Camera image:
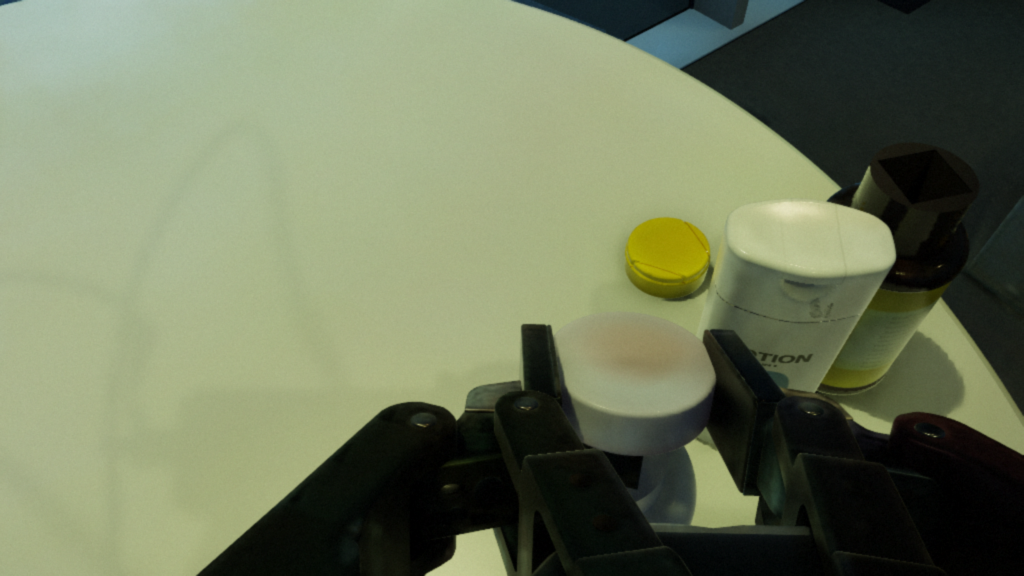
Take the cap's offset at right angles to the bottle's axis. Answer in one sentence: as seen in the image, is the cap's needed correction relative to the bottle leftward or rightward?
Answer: Its needed correction is leftward.
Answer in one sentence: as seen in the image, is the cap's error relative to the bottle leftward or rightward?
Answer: Its error is rightward.
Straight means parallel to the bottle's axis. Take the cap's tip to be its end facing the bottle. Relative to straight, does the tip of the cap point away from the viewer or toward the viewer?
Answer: toward
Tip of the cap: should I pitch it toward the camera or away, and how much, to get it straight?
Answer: Away, 21°
